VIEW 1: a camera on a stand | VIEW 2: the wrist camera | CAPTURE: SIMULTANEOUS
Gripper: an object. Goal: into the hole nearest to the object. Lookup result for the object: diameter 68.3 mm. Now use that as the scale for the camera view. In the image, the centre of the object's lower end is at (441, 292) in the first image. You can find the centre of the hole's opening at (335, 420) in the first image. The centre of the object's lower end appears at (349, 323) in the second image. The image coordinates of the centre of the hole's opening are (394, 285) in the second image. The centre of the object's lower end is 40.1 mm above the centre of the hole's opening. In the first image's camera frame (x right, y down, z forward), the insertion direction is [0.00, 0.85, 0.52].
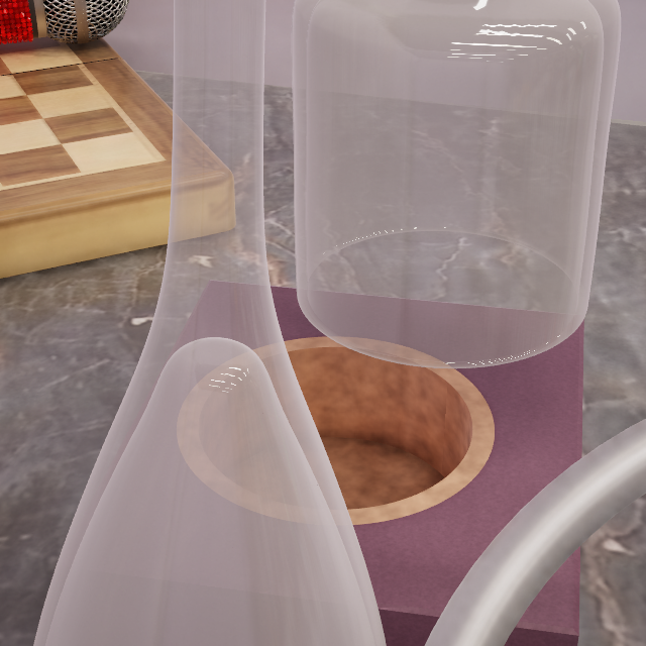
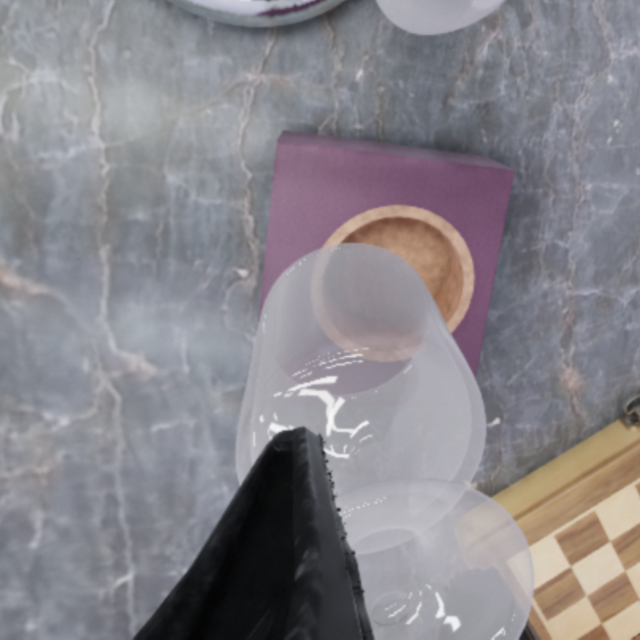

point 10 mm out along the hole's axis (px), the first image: (335, 388)
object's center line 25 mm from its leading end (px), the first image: (445, 195)
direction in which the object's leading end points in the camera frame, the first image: [0.00, 0.86, 0.51]
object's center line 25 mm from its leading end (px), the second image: (354, 358)
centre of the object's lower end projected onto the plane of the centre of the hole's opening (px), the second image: (343, 283)
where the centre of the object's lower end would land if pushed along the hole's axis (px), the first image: (433, 430)
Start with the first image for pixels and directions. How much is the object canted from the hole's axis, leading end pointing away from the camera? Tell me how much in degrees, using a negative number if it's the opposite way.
-1.0
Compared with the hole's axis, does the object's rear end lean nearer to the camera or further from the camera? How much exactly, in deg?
further, 1.0 deg
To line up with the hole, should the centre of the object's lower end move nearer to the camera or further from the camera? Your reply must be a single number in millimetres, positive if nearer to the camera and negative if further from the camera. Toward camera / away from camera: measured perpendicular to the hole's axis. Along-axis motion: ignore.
-3
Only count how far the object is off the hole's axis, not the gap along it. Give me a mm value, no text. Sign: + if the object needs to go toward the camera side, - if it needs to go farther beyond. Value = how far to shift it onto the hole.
-3
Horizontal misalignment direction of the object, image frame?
right
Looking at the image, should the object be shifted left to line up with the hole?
Yes
